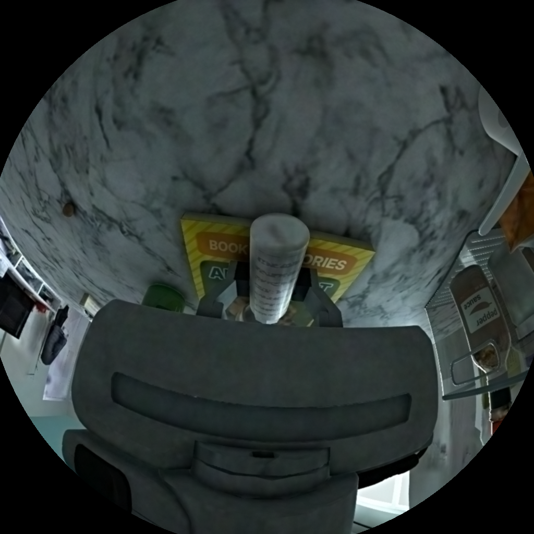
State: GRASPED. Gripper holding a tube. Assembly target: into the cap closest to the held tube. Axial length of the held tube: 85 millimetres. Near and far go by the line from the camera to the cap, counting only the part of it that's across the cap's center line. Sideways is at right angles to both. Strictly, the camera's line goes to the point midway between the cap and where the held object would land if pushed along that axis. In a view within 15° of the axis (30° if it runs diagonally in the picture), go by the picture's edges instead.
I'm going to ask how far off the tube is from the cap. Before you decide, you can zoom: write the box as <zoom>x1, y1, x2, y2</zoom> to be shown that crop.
<zoom>240, 220, 360, 340</zoom>
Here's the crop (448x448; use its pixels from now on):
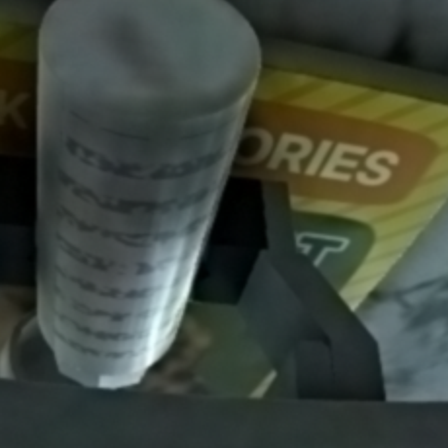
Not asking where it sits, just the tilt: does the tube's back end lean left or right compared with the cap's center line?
Left
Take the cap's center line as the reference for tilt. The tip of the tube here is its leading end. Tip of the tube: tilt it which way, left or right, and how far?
12.8° to the left
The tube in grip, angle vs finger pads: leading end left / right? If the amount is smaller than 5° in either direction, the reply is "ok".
ok
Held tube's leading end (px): (103, 342)
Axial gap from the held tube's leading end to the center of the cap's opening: 10.2 mm
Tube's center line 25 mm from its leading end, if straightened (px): (147, 286)
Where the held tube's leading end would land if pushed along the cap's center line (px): (88, 361)
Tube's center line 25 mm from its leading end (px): (113, 283)
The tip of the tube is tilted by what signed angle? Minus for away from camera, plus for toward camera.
-8.3°
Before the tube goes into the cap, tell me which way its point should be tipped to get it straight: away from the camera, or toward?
Toward
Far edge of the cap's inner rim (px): (98, 320)
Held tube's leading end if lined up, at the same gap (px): (84, 338)
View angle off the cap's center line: 30.3°
